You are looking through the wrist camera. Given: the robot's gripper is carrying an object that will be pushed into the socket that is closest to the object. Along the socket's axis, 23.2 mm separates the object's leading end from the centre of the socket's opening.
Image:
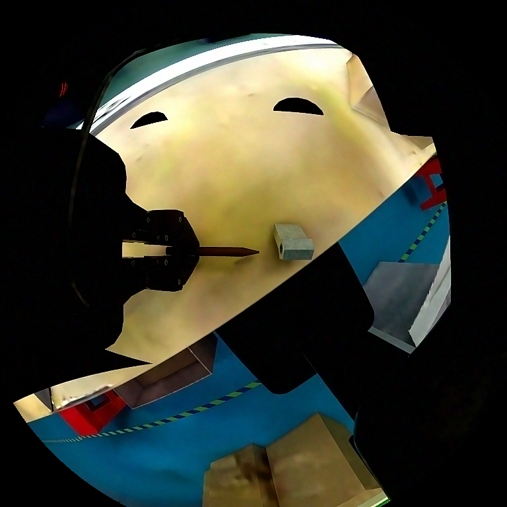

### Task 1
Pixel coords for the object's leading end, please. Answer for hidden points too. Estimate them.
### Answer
(259, 252)

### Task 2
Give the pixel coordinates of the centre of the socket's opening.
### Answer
(281, 248)

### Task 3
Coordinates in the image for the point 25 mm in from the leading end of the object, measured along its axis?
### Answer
(234, 251)

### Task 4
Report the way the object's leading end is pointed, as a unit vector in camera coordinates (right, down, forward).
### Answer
[1.00, 0.02, -0.06]

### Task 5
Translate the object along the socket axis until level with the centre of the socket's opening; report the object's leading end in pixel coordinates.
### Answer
(281, 252)

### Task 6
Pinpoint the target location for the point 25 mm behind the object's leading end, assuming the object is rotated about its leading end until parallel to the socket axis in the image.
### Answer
(234, 252)

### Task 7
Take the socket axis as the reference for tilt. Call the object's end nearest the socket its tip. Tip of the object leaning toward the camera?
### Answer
Yes

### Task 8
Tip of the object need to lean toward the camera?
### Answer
No

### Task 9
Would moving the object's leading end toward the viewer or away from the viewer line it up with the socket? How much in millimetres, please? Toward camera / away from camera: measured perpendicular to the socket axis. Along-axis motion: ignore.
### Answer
Unclear from this view: probably between 10.0 mm toward and 8.0 mm away. A closer look or another angle would help.
